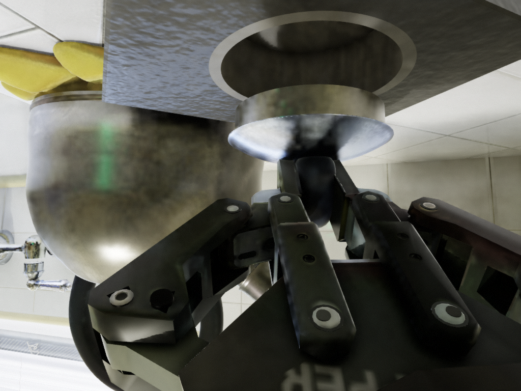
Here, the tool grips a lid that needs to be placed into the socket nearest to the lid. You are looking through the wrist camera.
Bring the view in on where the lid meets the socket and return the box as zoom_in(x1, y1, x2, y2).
zoom_in(120, 0, 430, 310)
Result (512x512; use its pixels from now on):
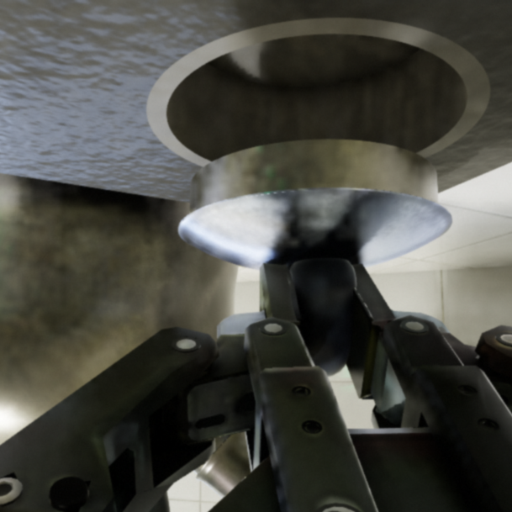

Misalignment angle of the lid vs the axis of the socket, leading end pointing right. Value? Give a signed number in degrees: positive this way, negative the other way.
0

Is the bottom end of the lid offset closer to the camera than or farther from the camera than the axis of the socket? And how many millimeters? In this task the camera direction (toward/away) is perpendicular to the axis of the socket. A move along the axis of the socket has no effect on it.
farther, 14.6 mm

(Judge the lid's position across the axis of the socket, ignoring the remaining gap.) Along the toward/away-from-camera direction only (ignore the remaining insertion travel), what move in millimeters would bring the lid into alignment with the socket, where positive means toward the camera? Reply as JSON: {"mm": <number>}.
{"mm": 14.6}

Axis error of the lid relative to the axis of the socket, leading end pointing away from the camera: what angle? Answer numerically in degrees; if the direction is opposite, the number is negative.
-1

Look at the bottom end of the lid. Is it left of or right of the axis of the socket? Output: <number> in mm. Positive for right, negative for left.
-0.5
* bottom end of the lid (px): (310, 189)
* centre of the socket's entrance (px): (311, 122)
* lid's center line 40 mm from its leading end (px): (311, 329)
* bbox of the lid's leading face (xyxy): [190, 139, 437, 222]
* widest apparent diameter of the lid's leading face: 246 px
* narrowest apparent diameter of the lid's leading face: 83 px
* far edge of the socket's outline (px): (311, 176)
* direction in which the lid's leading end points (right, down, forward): [0.00, -0.99, 0.11]
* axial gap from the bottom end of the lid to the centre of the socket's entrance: 12.9 mm
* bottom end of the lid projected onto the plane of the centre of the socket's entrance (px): (309, 145)
